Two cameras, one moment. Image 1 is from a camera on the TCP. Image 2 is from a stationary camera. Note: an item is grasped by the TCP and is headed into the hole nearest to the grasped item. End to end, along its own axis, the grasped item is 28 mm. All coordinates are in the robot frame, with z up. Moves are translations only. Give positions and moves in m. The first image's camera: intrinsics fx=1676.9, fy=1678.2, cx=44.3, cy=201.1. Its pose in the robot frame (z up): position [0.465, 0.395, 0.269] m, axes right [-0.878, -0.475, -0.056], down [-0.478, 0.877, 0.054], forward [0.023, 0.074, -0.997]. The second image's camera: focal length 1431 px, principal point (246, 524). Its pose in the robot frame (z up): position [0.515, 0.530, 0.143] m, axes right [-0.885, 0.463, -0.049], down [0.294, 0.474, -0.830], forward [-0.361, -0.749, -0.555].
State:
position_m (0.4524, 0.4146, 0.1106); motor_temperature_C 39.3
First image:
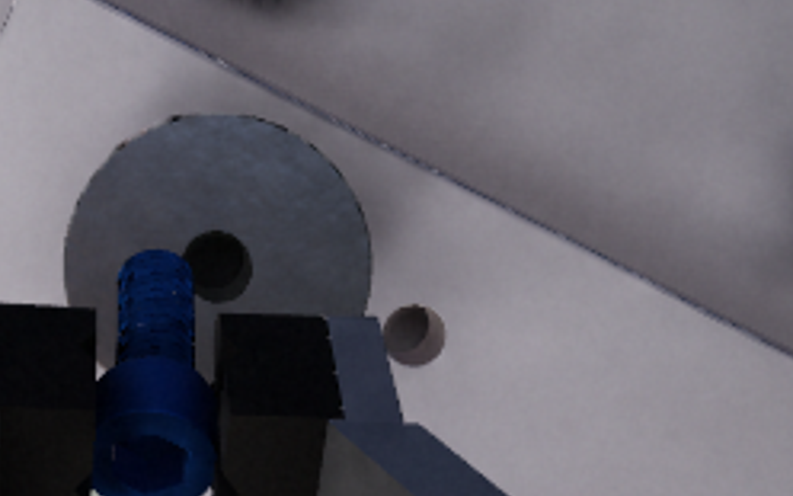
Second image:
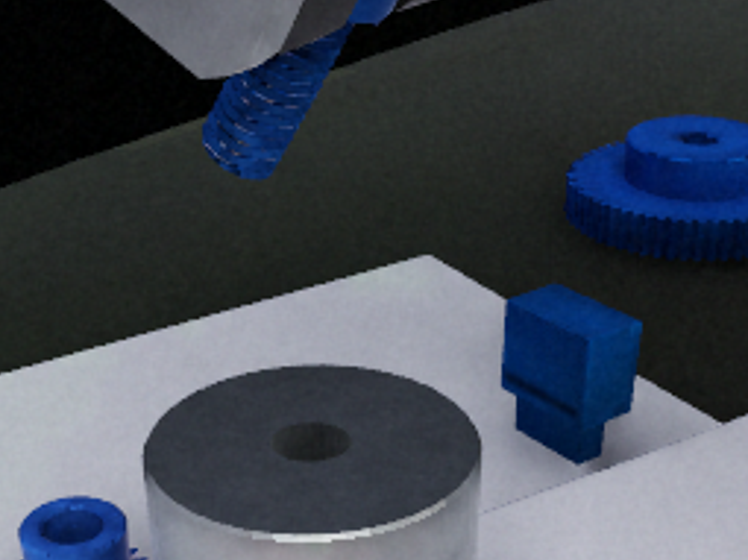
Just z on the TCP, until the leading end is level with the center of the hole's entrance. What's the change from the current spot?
(0.0000, 0.0000, -0.0361)
